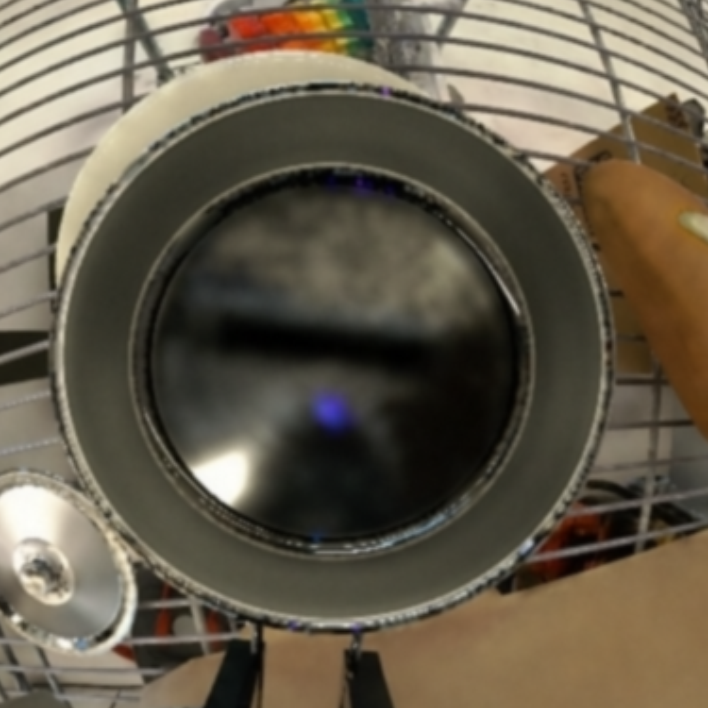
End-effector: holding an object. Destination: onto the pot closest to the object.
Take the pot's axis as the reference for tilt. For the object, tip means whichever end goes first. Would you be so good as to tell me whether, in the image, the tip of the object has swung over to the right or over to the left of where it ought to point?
It has swung 3° over to the right.
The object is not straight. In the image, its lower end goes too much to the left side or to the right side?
right
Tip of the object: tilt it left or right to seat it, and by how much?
Left by 3°
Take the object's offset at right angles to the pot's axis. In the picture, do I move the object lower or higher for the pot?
Move it higher in the picture.
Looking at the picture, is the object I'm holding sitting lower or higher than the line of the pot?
lower
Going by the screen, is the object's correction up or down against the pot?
The correction is up on the screen.
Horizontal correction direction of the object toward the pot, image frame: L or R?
L
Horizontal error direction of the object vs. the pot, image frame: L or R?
R
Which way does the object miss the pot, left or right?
right
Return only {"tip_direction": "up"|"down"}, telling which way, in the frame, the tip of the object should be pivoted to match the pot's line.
{"tip_direction": "up"}
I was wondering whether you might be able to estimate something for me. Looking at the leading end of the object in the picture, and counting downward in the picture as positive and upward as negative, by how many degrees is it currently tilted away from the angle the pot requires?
+6°
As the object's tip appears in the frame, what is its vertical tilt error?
Tip tilted down
